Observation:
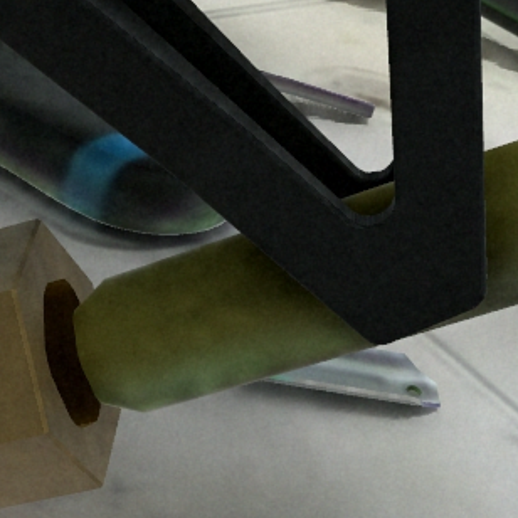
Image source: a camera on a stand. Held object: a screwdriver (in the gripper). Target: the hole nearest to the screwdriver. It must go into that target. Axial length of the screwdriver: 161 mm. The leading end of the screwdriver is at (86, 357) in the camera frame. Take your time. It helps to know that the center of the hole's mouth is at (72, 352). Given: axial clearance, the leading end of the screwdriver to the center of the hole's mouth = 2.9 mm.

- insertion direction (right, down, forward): [-0.90, 0.22, 0.37]
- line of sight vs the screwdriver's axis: 74.7°
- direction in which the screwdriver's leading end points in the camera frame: [-0.91, 0.28, 0.32]
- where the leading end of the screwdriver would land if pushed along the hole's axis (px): (66, 361)
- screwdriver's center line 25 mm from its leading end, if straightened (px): (267, 314)
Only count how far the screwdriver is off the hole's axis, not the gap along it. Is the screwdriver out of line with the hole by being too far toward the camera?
Yes
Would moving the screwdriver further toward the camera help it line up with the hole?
No
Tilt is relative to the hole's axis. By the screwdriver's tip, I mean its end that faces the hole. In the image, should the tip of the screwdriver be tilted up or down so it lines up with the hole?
up
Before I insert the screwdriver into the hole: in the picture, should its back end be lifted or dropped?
Dropped
